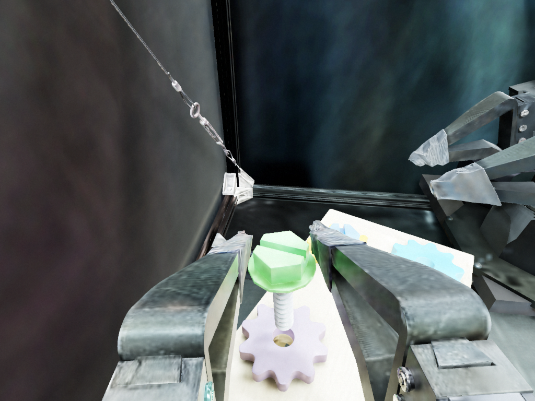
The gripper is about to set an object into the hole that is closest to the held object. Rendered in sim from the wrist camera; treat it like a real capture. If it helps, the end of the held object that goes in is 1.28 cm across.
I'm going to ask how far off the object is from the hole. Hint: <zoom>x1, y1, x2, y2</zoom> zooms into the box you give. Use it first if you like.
<zoom>240, 270, 340, 370</zoom>
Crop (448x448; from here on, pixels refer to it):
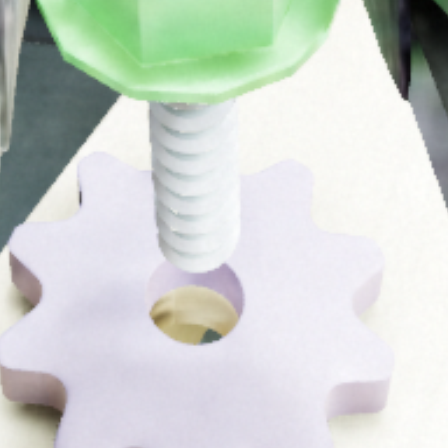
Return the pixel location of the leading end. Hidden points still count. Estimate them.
(198, 237)
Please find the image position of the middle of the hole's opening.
(194, 296)
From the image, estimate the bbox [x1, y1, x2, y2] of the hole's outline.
[145, 251, 244, 344]
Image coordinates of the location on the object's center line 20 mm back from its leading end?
(194, 140)
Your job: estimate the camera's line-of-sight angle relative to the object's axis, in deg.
34
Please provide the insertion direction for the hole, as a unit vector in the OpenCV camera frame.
[0.01, 0.82, 0.57]
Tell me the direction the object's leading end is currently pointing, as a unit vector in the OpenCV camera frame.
[0.05, 0.83, 0.56]
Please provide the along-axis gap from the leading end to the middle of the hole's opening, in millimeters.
10.9
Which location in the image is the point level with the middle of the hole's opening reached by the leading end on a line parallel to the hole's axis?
(196, 284)
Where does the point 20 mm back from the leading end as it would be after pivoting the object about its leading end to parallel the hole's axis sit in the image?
(201, 141)
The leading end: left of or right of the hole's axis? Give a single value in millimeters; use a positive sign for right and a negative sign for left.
0.2
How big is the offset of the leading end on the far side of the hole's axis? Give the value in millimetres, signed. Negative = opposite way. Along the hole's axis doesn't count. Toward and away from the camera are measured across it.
1.8
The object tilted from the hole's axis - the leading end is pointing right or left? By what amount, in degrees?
2° right
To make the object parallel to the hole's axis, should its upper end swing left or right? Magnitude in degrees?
2° right
